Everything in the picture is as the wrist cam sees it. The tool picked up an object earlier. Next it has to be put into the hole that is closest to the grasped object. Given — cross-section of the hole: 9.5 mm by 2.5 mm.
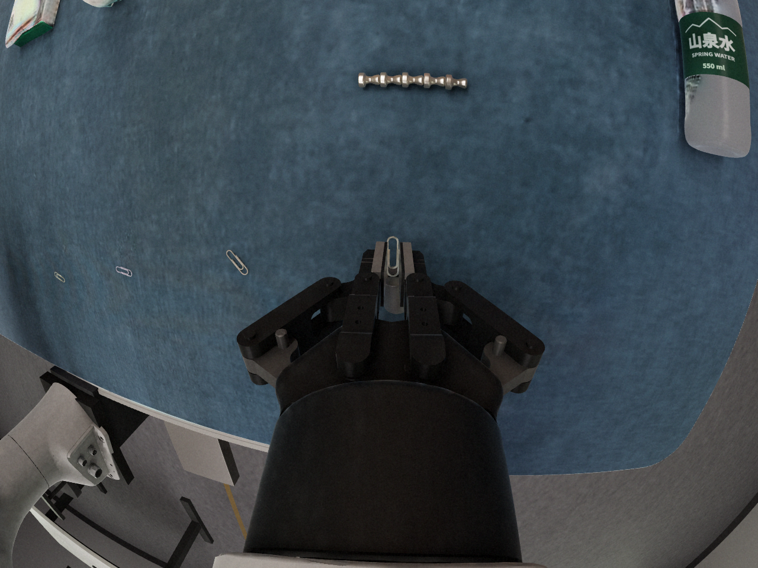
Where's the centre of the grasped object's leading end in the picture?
(392, 276)

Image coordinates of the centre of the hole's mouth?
(395, 275)

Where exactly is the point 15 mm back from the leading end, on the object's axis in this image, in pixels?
(393, 256)

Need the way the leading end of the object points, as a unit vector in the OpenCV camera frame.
[0.00, 0.83, 0.56]

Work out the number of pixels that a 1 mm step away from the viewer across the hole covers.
1.1

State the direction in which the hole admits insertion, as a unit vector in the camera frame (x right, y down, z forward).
[0.08, 0.70, 0.71]

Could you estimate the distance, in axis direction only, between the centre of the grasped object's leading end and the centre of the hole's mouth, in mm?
0.8 mm

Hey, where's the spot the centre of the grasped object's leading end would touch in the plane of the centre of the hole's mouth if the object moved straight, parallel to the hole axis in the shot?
(392, 277)

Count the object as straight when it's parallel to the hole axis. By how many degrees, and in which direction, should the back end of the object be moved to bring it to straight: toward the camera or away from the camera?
11°, toward the camera

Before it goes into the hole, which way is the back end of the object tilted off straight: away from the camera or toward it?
The back end is tilted 11° away from the camera.

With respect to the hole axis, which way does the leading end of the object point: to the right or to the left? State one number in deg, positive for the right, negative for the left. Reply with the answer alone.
-5
